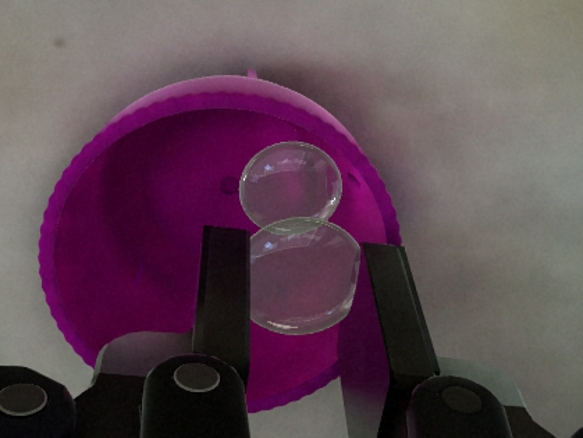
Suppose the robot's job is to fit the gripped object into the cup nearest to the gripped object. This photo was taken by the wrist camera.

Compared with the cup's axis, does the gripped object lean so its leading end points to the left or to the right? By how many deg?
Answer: Left, 1 deg

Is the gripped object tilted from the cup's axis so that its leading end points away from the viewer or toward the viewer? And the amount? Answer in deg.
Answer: Toward, 3 deg
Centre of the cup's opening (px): (222, 265)
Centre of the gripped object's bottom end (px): (298, 268)
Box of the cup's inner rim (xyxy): [52, 109, 386, 406]
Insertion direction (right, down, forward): [-0.07, -0.33, 0.94]
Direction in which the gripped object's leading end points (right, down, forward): [-0.09, -0.38, 0.92]
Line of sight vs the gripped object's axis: 32 deg
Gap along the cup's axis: 1.8 mm
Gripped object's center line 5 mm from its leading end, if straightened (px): (299, 283)
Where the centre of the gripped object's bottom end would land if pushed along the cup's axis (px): (298, 263)
